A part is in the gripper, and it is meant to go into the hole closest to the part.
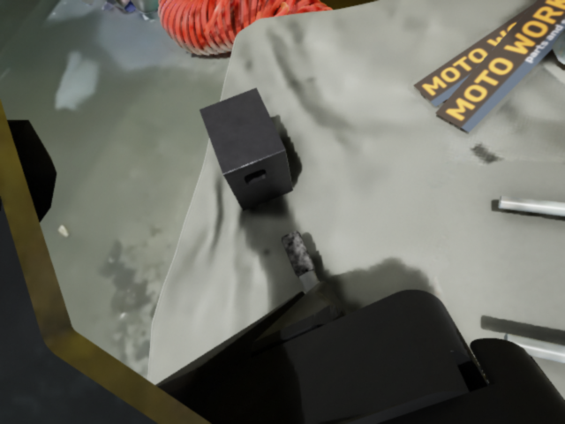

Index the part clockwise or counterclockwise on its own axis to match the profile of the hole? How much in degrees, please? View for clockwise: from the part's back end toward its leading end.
clockwise, 3°
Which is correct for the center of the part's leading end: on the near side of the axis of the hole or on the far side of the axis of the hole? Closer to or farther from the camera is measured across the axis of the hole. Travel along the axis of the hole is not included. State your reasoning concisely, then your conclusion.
Leading end at [289, 234], hole at [255, 176]
Gap along the axis ≈ 30.8 mm
Pushed straight in, it lands at [266, 180]
Its miss has a component of 7.1 px to the far side
Scale that way ≈ 1.06 px/mm
Offset = 7.1 / 1.06 = 6.7 mm
Answer: far side
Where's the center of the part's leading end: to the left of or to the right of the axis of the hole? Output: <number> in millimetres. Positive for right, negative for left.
+4.2
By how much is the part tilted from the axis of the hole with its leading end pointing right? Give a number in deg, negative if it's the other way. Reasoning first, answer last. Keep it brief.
Leading end at [289, 234]
20 mm back along its center line: [307, 274]
If it were straight, that would be at [306, 274]
The difference has a component of 0.3 px right
At about 2.33 px/mm, that's 0.3 / 2.33 = 0.1 mm
Its back end leans asin(0.1 / 20) = 0° that way
Answer: 0
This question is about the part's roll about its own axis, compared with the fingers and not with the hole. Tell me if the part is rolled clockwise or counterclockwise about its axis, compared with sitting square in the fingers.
clockwise
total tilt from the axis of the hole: 1°
